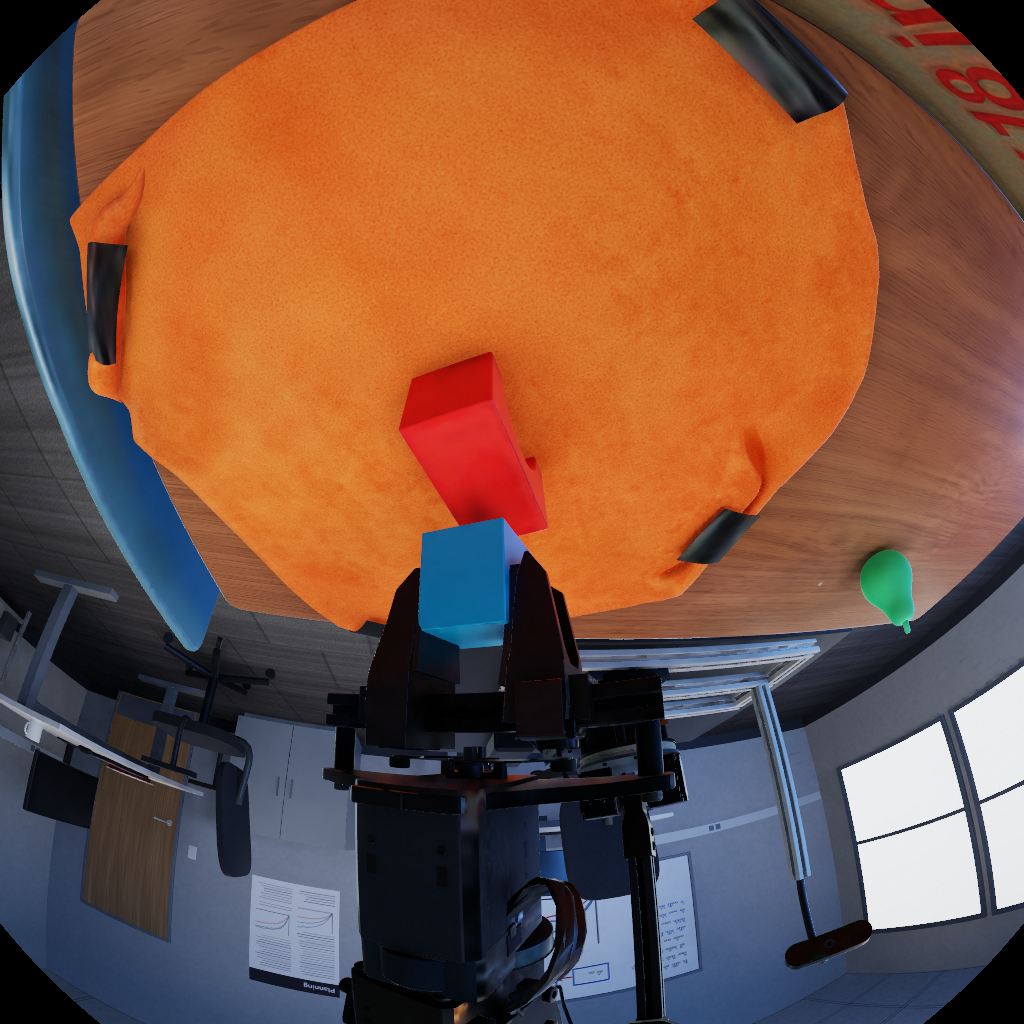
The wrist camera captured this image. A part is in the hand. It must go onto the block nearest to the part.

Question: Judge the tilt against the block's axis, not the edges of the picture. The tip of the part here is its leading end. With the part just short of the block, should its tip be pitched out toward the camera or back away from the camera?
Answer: Back away from the camera
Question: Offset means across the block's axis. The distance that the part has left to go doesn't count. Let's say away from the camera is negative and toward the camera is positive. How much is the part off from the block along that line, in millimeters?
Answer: -11.1 mm
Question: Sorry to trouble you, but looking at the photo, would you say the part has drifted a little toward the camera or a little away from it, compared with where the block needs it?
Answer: away
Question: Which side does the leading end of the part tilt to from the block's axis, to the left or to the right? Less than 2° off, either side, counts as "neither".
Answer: neither
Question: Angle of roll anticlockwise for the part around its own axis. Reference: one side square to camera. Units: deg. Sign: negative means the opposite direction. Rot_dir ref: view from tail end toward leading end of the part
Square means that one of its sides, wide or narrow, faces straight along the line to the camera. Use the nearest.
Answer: 22
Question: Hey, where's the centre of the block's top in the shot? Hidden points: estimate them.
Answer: [480, 485]
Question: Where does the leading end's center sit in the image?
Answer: [479, 544]
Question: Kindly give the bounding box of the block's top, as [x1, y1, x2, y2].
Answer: [396, 398, 549, 548]
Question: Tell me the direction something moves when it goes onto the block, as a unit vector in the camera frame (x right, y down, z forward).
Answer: [-0.04, -0.74, 0.68]
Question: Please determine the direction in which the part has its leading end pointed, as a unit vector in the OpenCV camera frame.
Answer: [-0.03, -0.89, 0.46]
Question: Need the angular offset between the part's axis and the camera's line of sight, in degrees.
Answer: 66°
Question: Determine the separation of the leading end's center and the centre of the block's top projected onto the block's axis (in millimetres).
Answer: 15.0 mm
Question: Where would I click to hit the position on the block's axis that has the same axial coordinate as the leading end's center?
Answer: [480, 520]
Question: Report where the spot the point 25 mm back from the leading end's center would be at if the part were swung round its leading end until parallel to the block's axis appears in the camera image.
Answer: [479, 614]
